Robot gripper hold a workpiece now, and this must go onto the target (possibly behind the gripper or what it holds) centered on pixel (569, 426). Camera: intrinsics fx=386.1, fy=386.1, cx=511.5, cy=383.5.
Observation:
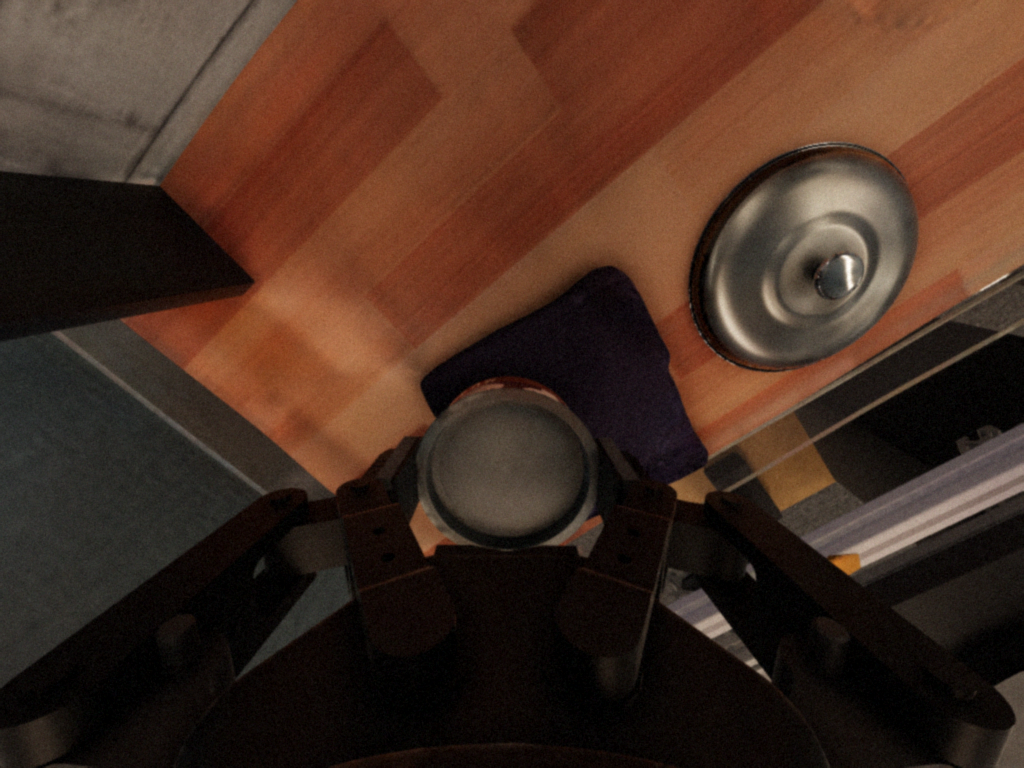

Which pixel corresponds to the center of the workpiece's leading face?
[508, 444]

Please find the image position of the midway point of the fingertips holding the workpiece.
[507, 460]

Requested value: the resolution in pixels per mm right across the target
2.2

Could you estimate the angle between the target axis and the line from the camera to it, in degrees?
30.4

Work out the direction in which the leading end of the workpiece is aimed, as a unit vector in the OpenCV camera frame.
[0.00, -0.25, 0.97]

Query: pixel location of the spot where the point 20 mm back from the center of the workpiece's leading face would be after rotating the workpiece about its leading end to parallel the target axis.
[508, 471]

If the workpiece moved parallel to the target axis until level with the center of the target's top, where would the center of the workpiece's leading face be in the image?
[508, 434]

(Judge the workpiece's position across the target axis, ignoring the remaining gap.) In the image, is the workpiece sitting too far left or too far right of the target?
Left

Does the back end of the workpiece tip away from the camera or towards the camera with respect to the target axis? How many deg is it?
8.5° towards

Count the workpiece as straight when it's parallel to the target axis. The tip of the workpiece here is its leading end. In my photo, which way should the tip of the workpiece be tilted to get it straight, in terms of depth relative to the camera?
Toward the camera

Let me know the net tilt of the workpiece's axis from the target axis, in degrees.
8.5
